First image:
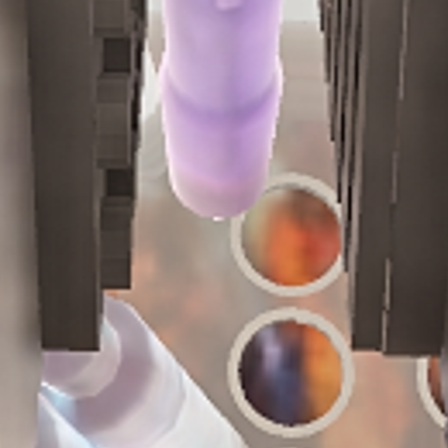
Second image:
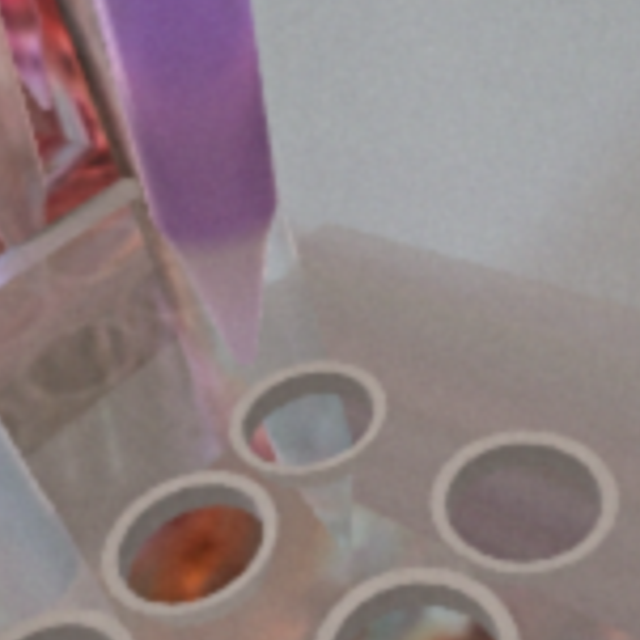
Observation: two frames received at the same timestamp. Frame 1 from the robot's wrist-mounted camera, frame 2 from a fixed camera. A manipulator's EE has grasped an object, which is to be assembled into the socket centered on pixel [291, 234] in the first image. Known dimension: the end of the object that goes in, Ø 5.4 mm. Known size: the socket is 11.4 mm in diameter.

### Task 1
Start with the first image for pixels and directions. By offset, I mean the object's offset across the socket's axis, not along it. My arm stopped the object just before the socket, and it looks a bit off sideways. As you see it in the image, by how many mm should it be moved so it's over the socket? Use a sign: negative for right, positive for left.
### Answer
-8 mm
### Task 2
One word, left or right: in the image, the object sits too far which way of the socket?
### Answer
left
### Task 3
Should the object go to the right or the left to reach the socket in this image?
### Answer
The right
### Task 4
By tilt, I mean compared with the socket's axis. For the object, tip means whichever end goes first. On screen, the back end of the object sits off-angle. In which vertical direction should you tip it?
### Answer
Down
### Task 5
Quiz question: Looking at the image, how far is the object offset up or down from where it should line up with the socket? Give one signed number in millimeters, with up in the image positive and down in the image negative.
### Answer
+2 mm
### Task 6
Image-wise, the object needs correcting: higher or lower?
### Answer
Lower
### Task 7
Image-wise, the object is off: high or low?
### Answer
High
